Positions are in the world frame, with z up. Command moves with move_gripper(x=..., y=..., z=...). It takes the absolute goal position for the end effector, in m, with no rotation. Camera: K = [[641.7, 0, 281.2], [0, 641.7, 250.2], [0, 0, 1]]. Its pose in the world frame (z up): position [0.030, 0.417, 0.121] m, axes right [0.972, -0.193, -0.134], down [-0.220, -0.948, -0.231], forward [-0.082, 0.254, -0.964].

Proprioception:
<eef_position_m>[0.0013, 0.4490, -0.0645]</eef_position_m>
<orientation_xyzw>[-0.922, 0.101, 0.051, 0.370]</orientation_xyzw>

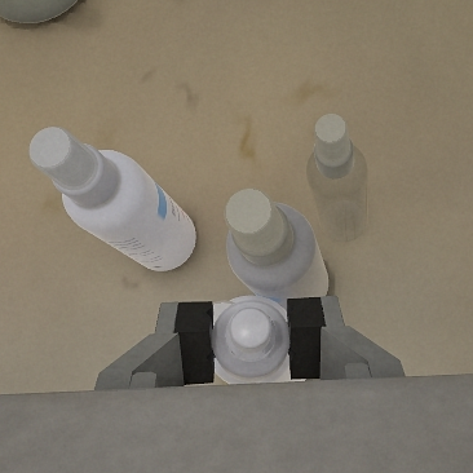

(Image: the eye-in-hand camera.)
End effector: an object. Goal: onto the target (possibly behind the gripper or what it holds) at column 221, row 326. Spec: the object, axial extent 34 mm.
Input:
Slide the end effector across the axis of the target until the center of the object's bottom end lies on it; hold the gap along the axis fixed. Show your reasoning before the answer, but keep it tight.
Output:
Now at [0.0013, 0.4490, -0.0645]
Move by [-0.0103, 0.0093, 0.0000]
x: 0.0013 - 0.0103 = -0.0090
y: 0.4490 + 0.0093 = 0.4583
z: -0.0645 + 0.0000 = -0.0645
=> move_gripper(x=-0.0090, y=0.4583, z=-0.0645)

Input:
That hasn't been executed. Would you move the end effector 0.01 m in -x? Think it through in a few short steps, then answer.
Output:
Now at [0.0013, 0.4490, -0.0645]
Move by [-0.0100, 0.0000, 0.0000]
x: 0.0013 - 0.0100 = -0.0087
y: 0.4490 + 0.0000 = 0.4490
z: -0.0645 + 0.0000 = -0.0645
=> move_gripper(x=-0.0087, y=0.4490, z=-0.0645)
